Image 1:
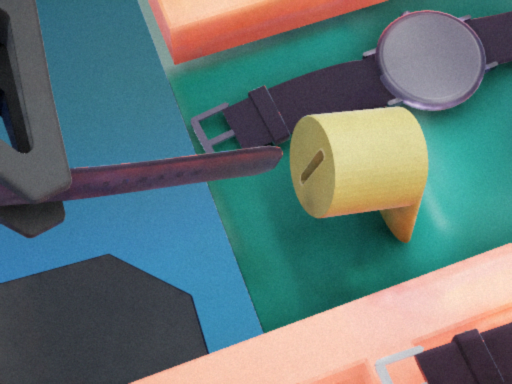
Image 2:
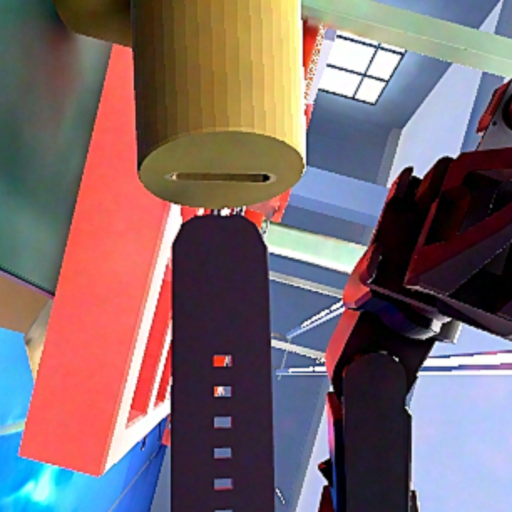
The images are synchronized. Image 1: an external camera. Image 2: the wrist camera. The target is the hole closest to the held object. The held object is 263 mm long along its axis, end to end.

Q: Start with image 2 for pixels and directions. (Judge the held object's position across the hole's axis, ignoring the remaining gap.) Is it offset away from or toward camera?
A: Toward

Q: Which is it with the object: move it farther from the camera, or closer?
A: Move it farther from the camera, 5.6 mm.

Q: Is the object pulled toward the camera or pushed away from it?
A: pulled

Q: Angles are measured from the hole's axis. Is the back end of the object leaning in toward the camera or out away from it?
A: toward

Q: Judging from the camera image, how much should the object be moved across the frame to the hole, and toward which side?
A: 0.9 mm toward the right
